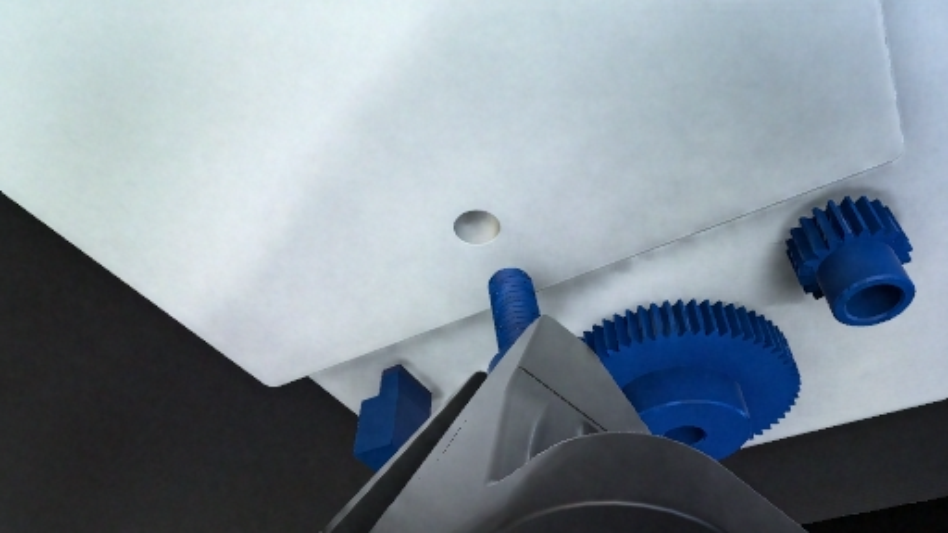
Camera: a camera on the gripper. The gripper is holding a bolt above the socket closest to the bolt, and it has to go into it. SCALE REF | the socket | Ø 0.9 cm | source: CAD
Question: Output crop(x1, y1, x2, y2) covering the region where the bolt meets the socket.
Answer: crop(400, 160, 610, 370)
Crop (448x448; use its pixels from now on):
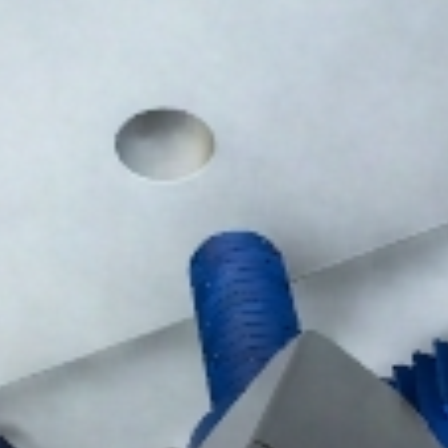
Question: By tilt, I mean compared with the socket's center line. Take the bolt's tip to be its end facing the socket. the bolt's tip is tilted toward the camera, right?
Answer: no
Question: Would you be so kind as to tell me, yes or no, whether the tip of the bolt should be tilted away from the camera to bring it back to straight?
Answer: No
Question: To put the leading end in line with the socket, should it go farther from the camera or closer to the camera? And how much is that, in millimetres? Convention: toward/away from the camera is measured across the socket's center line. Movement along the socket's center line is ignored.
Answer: 2 mm closer
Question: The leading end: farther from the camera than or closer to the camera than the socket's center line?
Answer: farther
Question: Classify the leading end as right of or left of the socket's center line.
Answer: right
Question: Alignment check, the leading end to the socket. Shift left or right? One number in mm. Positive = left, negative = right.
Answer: 6
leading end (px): (236, 266)
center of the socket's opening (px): (165, 146)
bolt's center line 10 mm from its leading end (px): (251, 346)
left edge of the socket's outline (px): (115, 146)
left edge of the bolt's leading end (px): (187, 269)
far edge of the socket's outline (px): (165, 182)
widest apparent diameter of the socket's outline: 98 px
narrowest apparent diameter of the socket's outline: 71 px
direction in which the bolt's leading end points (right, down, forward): [-0.09, -0.64, 0.76]
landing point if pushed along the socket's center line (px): (233, 162)
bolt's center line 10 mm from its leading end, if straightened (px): (238, 354)
